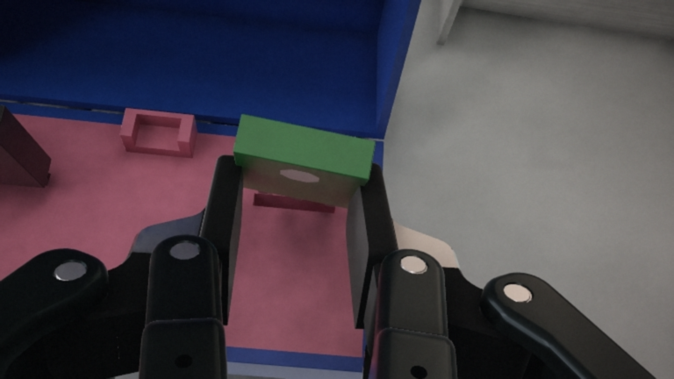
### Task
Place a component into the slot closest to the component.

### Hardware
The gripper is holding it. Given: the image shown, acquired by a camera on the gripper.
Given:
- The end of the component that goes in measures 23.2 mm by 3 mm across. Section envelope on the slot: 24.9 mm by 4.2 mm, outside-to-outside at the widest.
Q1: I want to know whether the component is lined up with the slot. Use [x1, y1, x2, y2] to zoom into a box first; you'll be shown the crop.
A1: [210, 10, 440, 240]
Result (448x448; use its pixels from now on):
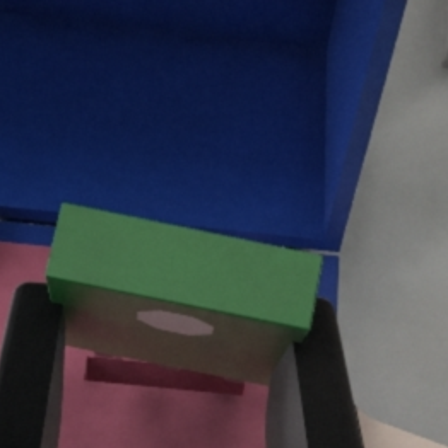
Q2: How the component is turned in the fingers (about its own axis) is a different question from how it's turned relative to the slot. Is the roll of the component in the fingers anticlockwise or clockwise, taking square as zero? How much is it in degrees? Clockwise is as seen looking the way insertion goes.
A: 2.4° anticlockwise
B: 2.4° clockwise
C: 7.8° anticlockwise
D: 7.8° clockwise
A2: D
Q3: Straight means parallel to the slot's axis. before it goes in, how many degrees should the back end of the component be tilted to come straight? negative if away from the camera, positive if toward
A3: -12.4°
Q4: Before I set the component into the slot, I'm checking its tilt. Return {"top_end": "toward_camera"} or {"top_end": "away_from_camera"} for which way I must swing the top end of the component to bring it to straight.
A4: {"top_end": "away_from_camera"}
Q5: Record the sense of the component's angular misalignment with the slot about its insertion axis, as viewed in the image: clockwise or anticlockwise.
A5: clockwise
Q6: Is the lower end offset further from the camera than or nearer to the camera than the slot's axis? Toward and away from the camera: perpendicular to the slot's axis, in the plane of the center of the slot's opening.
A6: further
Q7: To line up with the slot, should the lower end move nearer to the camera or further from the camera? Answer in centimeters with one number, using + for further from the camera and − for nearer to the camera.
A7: -0.16
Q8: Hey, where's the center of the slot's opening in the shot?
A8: [166, 376]
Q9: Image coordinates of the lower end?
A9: [170, 365]
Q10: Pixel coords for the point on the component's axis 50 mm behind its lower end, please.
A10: [184, 275]
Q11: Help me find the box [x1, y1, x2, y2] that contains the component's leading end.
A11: [99, 345, 241, 385]
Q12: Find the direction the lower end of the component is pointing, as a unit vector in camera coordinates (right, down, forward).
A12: [-0.09, 0.22, 0.97]
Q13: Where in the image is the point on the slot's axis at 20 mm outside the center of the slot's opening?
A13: [173, 318]
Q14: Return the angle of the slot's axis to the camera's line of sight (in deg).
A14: 24.0°
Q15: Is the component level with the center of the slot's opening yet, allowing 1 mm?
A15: yes
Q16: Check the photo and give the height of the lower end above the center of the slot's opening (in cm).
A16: 0.05 cm
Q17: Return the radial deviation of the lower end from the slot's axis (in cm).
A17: 0.17 cm
